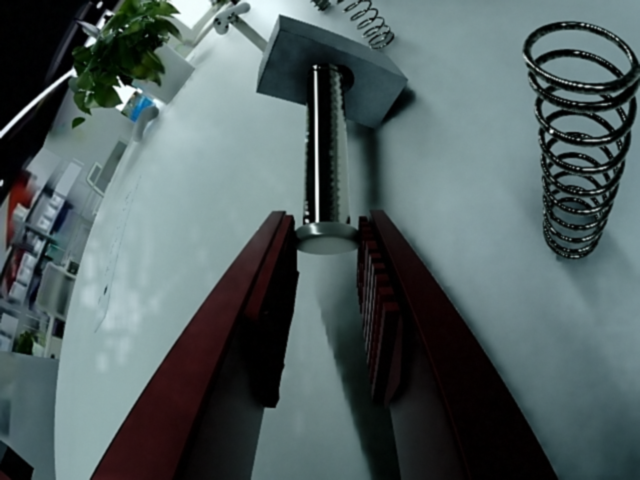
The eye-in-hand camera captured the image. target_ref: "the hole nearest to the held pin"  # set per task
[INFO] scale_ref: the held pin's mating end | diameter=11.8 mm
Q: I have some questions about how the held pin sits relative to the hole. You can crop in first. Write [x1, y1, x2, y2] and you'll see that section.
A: [240, 0, 430, 190]
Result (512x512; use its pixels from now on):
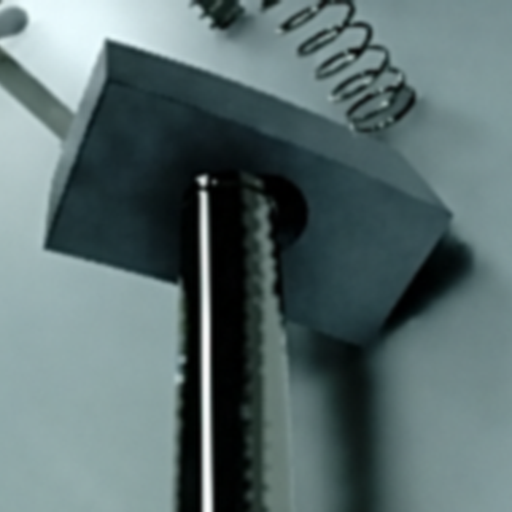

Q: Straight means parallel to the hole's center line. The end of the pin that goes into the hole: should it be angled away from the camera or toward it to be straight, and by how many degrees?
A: Away from the camera, 14°

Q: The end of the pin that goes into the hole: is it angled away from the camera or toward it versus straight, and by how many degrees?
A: Toward the camera, 14°

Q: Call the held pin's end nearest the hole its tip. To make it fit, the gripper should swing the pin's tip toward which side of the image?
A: Left

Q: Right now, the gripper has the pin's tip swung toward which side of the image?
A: Right

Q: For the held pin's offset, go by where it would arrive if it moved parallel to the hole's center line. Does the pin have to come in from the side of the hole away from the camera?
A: No

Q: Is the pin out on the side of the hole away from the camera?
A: No

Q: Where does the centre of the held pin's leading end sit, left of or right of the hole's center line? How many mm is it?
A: 3.3 mm left

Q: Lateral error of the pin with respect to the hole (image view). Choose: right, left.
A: Left

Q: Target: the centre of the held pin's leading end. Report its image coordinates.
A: [229, 204]

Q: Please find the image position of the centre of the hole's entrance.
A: [261, 216]

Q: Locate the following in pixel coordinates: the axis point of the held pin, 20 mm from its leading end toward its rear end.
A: [230, 320]

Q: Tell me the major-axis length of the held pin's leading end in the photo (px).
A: 95

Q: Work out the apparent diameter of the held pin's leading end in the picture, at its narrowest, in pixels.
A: 68

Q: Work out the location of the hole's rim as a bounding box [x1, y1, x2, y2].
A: [214, 174, 308, 256]

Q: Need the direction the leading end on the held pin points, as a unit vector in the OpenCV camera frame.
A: [0.00, -0.95, 0.30]

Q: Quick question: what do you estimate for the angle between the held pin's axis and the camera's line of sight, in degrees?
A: 41

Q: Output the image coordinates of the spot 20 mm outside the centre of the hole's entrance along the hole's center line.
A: [290, 289]

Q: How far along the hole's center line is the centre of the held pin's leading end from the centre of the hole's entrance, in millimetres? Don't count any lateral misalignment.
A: 2.5 mm

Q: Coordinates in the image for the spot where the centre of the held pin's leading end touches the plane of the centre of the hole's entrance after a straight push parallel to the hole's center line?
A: [226, 196]
